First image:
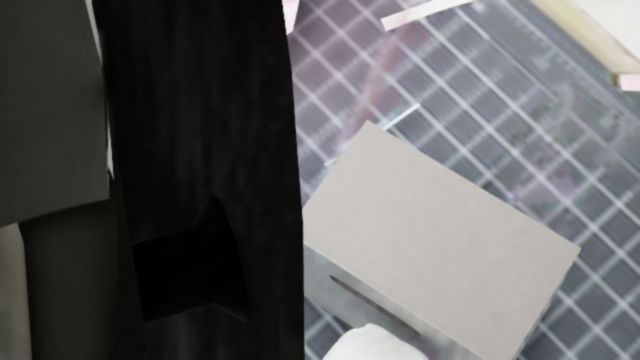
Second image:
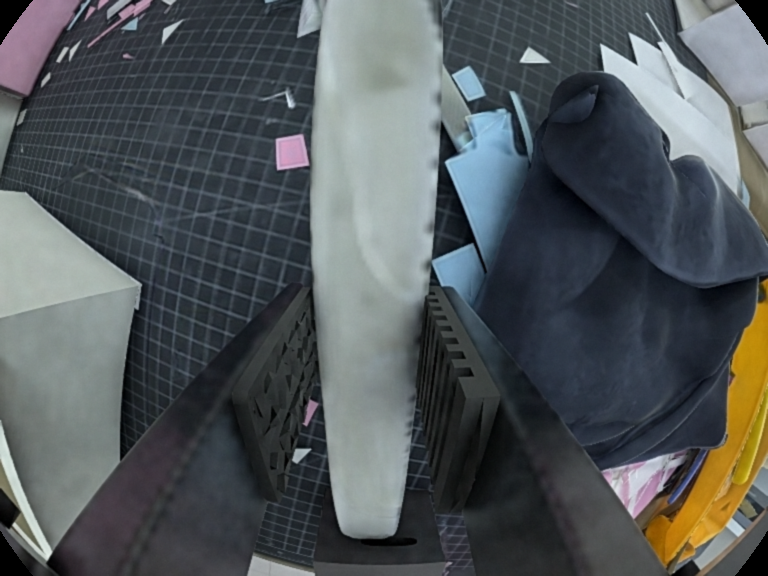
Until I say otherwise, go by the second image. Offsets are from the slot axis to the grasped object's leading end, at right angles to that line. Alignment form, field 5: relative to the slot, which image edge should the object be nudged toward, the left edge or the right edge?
Right edge

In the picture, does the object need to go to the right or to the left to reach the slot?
It needs to go to the right.

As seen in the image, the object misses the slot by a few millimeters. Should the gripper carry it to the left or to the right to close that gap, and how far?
To the right, 9.3 mm

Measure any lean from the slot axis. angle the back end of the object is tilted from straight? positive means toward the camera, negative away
+15°

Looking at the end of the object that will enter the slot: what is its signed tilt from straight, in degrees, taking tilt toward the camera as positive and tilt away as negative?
-15°
